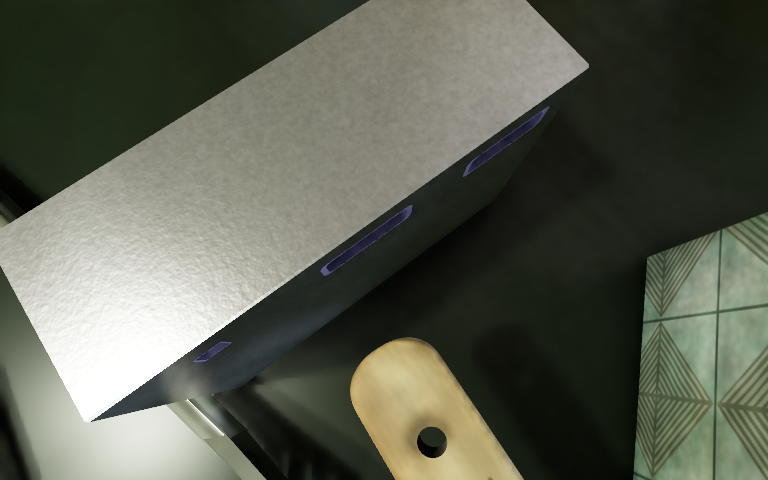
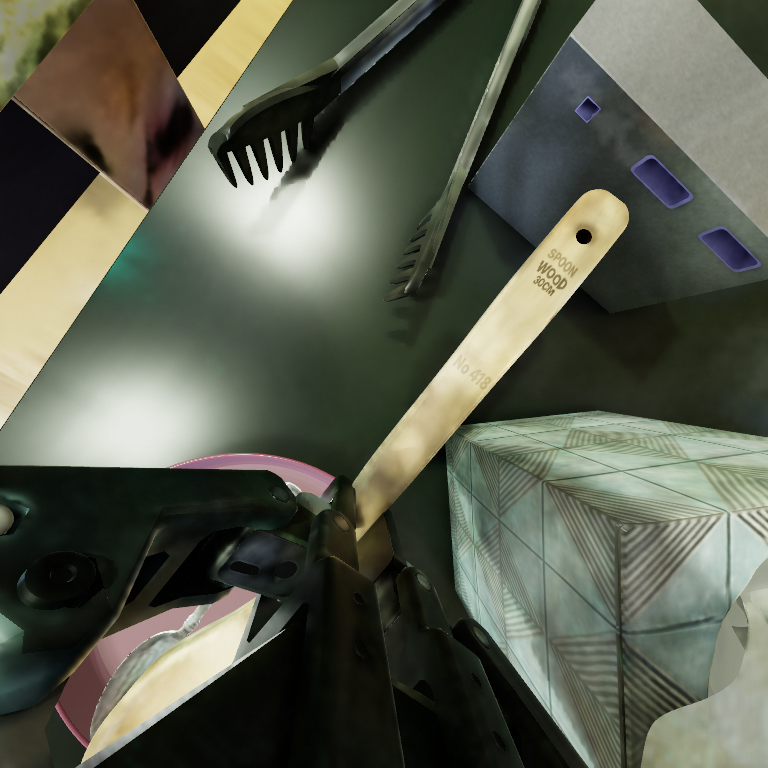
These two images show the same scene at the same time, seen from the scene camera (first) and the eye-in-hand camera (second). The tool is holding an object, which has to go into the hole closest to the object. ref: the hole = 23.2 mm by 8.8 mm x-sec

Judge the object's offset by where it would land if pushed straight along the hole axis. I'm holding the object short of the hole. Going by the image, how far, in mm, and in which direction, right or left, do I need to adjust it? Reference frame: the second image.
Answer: 11.6 mm, right
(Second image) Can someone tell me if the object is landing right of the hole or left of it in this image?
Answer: It's landing left of it.
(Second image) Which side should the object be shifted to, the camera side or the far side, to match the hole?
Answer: The far side, 5.7 mm.
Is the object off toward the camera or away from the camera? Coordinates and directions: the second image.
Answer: toward the camera
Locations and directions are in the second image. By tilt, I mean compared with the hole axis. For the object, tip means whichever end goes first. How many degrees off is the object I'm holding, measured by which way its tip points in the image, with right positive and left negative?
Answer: 3°
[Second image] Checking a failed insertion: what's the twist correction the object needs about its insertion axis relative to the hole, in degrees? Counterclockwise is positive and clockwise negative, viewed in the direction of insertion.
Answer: -10°
